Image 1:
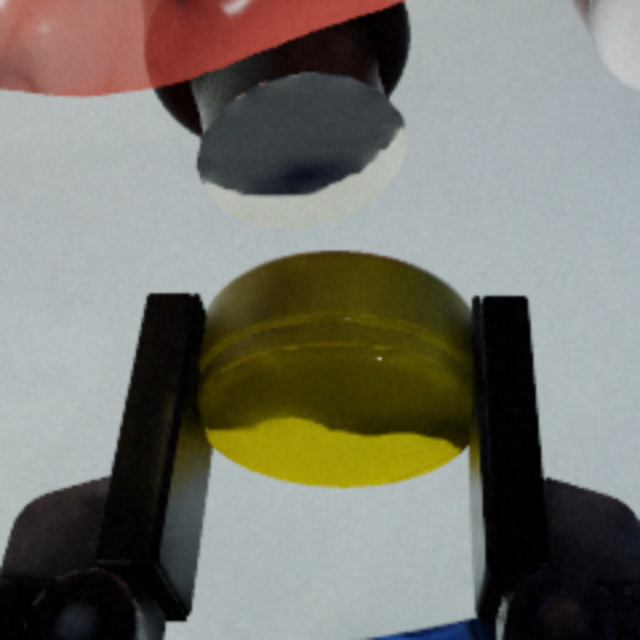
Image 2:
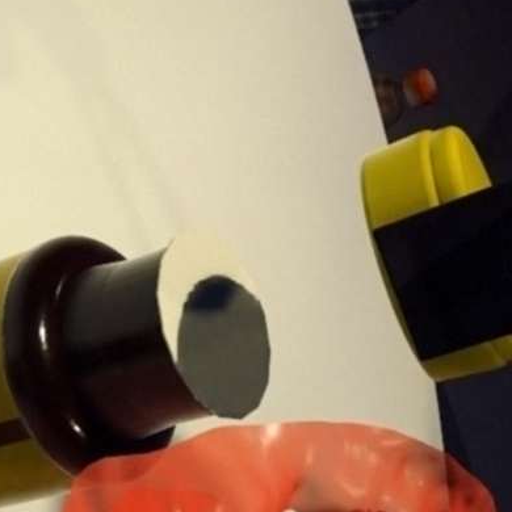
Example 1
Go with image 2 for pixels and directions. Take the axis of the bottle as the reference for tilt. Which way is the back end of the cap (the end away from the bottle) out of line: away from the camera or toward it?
Away from the camera
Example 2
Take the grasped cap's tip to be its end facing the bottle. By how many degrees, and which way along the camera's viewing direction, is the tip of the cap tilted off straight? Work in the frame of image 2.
12° toward the camera
